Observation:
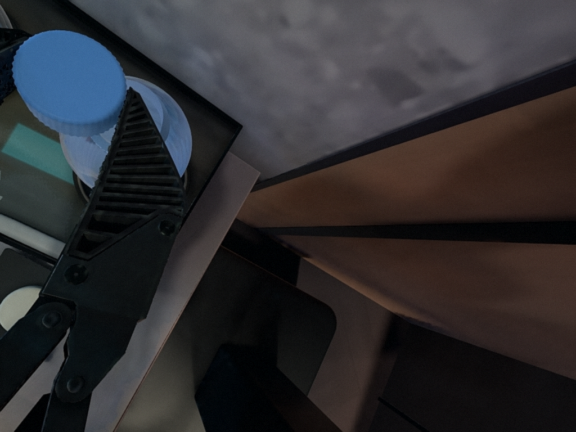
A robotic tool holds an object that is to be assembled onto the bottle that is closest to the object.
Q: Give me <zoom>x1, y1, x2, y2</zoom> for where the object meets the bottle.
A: <zoom>0, 0, 290, 290</zoom>
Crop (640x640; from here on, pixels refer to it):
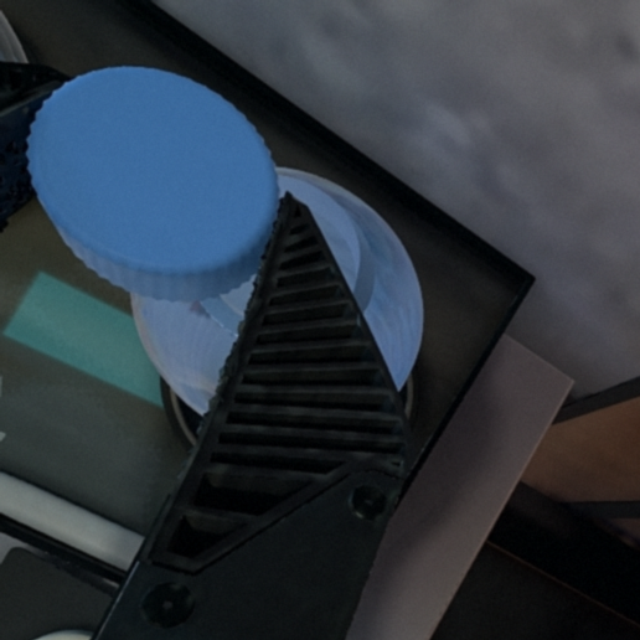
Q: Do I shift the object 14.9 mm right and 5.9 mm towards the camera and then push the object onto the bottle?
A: Not yet. Tilt the object's top 4 degrees left, pivoting on its bottom. Then make that move, and slide it straight on.
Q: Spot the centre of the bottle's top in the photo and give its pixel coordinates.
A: (283, 246)
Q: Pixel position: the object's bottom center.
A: (169, 207)
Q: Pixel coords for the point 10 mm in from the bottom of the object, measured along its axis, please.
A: (163, 180)
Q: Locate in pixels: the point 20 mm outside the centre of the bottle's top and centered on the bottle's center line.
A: (279, 203)
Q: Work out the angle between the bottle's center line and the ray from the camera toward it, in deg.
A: 18
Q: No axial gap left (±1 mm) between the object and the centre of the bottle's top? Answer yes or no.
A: No
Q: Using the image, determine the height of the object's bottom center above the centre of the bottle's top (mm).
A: 6.3
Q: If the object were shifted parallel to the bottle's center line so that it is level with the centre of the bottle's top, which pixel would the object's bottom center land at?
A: (176, 221)
